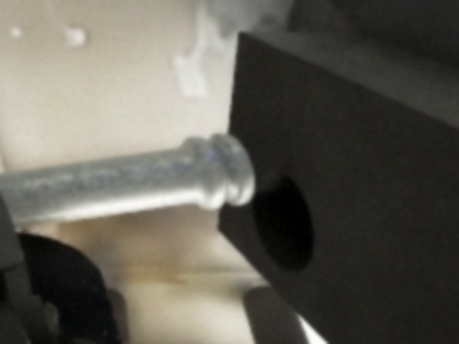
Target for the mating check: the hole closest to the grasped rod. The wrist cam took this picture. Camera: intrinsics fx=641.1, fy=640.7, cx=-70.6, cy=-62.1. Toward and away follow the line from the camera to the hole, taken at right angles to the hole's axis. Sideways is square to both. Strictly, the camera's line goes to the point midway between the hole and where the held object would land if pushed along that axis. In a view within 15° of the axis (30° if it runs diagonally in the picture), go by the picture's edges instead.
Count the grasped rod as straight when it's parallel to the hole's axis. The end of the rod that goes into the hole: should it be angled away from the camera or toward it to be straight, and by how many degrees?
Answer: Away from the camera, 5°

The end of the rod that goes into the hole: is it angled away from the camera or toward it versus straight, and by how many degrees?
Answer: Toward the camera, 5°

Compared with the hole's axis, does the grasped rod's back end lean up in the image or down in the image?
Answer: Down

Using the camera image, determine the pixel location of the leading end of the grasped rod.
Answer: [236, 167]

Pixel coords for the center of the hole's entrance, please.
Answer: [281, 219]

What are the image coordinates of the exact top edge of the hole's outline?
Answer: [272, 169]

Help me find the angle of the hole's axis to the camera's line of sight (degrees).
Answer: 57°

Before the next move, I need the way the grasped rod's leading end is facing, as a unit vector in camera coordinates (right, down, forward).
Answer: [0.99, -0.12, 0.07]

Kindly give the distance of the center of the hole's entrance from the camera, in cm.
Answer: 16.7 cm

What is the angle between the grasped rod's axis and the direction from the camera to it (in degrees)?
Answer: 64°

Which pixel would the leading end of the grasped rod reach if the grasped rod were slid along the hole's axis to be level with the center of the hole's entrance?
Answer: [276, 167]

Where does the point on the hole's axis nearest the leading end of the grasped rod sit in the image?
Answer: [240, 219]

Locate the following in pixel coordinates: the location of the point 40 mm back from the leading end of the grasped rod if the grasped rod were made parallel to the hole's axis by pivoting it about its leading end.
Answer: [55, 165]
